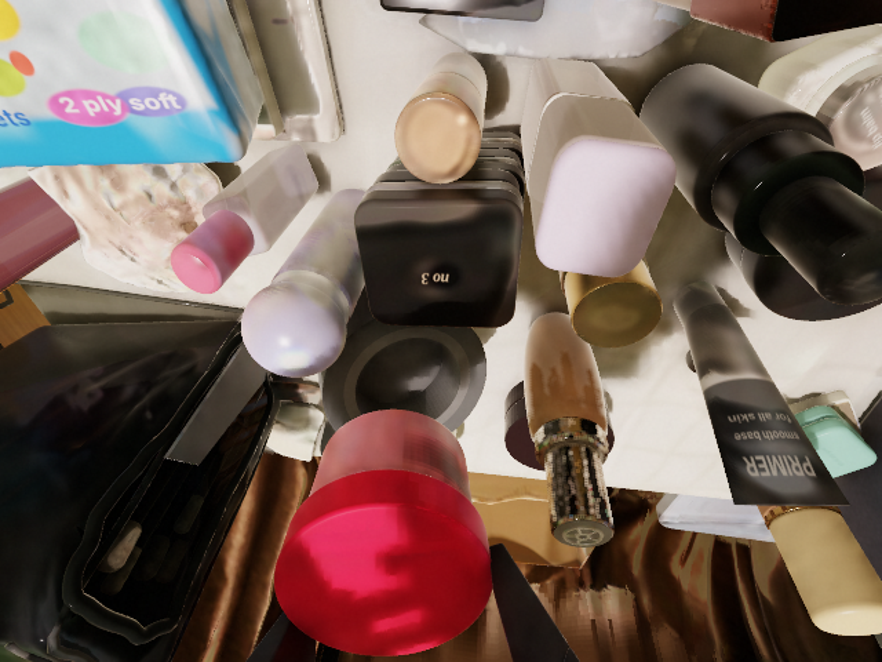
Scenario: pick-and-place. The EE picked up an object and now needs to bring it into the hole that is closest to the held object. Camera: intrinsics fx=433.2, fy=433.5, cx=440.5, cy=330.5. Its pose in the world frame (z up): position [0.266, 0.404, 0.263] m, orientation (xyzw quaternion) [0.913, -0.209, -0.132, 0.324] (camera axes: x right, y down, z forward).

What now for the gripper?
Tilt the object's tail end 15 degrees right and 9 degrees away from the camera, pivoting on its leading end. Move the object 18.7 mm right and 16.6 mm away from the camera. Then push it straight in.

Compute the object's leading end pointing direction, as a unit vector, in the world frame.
[-0.27, -0.20, -0.94]

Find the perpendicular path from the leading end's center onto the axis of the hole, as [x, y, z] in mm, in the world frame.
[12.5, -20.5, -7.0]

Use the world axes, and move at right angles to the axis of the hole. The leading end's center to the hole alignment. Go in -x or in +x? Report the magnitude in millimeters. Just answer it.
12.5 mm +x

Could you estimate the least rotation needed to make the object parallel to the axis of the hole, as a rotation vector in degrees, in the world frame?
[10, 13, -6]

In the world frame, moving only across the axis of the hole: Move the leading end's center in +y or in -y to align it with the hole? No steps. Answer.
-y
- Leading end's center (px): [394, 468]
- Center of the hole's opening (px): [410, 386]
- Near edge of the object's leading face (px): [370, 410]
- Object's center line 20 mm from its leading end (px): [391, 514]
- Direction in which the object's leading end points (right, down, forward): [-0.05, -0.39, 0.92]
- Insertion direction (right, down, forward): [-0.33, -0.42, 0.84]
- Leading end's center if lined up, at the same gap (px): [455, 475]
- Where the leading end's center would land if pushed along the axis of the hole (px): [362, 376]
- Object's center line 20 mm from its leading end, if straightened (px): [410, 514]
